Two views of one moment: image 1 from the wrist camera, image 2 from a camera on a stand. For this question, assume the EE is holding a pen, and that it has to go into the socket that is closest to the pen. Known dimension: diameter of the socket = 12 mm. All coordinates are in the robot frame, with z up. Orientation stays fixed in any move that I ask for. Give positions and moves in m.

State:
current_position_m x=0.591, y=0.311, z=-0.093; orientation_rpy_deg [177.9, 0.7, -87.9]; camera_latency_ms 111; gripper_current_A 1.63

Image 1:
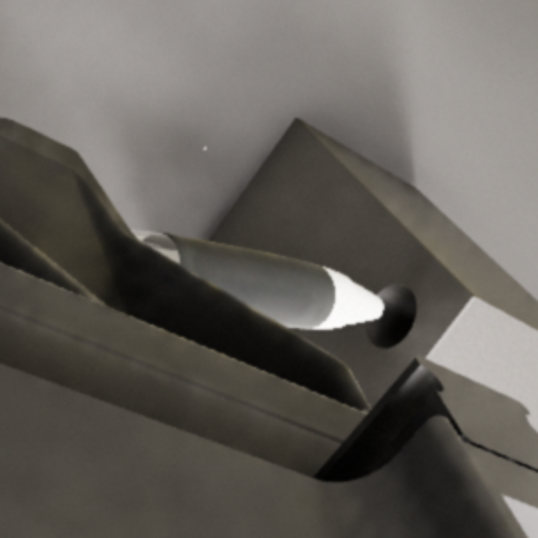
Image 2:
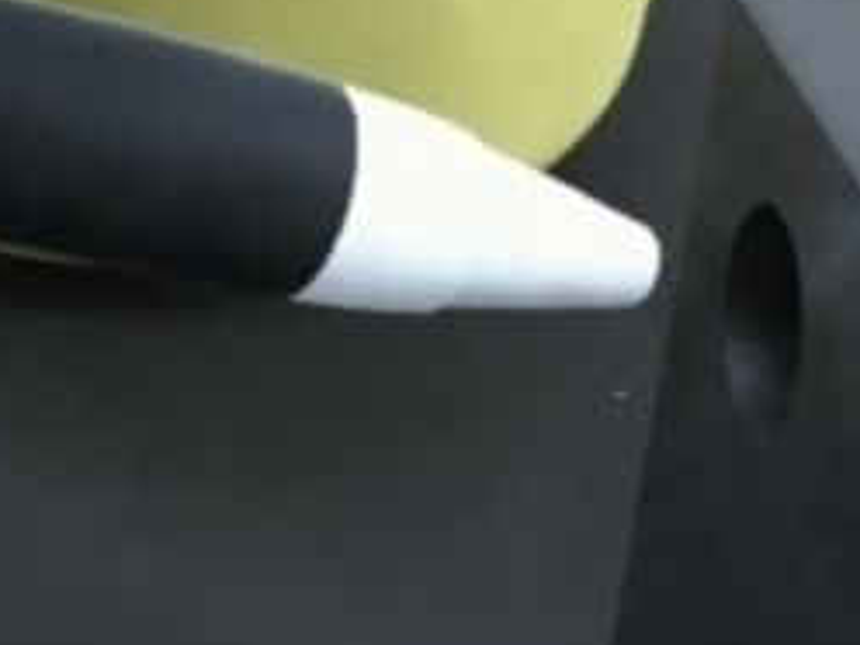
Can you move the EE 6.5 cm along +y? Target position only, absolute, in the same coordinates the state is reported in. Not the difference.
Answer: x=0.591, y=0.376, z=-0.093
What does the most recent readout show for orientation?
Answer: [177.9, 0.7, -87.9]
